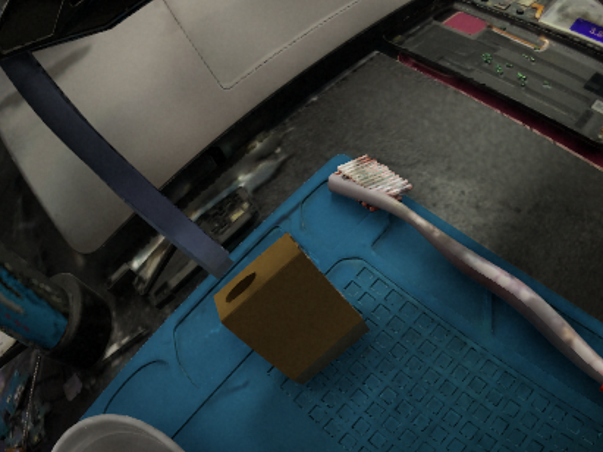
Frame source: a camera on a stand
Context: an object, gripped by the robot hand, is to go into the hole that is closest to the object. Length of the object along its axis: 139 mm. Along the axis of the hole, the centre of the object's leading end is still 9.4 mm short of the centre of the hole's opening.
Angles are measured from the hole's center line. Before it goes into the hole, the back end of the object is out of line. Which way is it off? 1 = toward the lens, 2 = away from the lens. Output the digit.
1
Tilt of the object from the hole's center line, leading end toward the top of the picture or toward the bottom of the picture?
Up
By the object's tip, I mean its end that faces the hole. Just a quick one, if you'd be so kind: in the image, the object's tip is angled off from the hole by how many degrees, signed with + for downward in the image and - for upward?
-6°
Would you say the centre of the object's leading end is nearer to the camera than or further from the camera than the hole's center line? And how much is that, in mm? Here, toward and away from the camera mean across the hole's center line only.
2.7 mm nearer
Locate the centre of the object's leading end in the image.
(226, 270)
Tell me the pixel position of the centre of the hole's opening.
(240, 287)
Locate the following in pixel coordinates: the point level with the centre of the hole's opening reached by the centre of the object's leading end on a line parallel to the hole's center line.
(244, 288)
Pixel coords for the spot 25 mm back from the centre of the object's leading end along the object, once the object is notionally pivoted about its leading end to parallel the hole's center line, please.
(173, 213)
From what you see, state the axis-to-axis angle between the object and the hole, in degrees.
6
